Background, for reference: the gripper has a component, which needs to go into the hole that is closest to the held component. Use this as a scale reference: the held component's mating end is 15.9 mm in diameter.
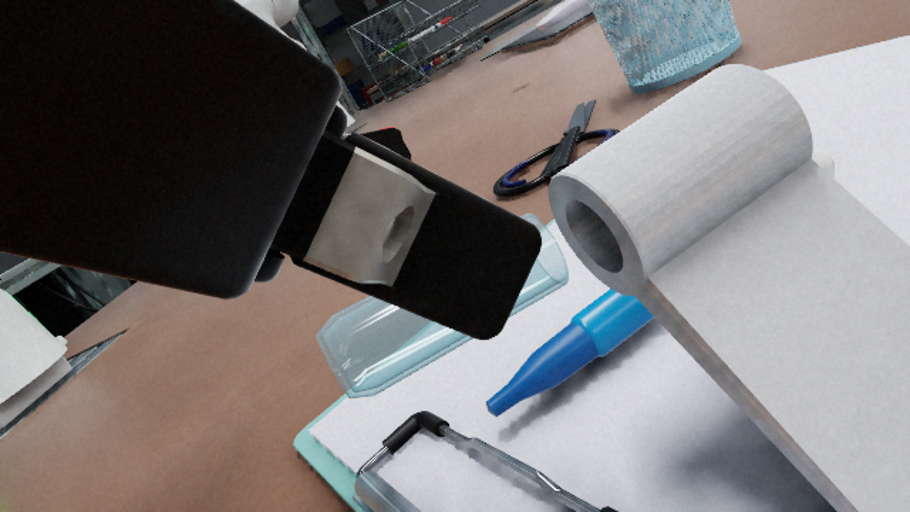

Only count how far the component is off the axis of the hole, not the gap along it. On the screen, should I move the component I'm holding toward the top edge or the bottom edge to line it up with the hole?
bottom

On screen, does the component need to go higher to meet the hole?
No

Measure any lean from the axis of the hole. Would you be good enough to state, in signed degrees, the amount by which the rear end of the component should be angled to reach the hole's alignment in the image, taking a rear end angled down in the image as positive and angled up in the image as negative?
+5.3°

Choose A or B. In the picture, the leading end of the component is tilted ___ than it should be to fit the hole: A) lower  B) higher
A

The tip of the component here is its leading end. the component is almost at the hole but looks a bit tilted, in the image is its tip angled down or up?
its tip is angled down.
